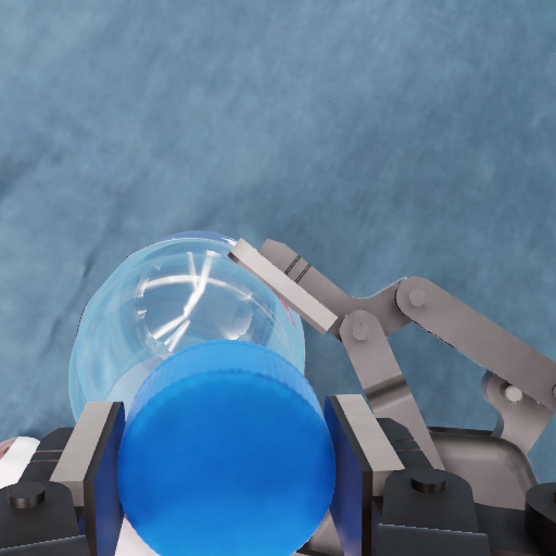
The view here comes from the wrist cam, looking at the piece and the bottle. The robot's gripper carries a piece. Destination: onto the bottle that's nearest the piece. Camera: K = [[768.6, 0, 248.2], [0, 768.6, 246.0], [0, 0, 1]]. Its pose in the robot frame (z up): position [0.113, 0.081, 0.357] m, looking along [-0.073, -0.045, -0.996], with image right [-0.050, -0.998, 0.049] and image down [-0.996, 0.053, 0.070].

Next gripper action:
Tilt the piece's rear end 5° to the near side, pivoting on its leading end. Shift the piece 9.6 mm left. Then push it straight on.
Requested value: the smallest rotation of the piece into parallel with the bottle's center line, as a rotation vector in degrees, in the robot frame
[0, 5, 0]
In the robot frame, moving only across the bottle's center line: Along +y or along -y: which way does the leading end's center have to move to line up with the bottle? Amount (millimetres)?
+y, 9.6 mm
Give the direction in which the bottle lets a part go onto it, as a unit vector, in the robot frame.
[0.00, 0.00, -1.00]
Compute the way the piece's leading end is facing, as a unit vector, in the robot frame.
[0.09, -0.01, -1.00]
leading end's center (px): (225, 433)
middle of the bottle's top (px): (179, 431)
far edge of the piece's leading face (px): (221, 525)
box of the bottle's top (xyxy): [99, 353, 259, 508]
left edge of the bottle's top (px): (98, 429)
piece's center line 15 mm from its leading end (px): (226, 465)
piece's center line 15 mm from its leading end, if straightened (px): (226, 458)
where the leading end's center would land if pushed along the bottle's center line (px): (225, 427)
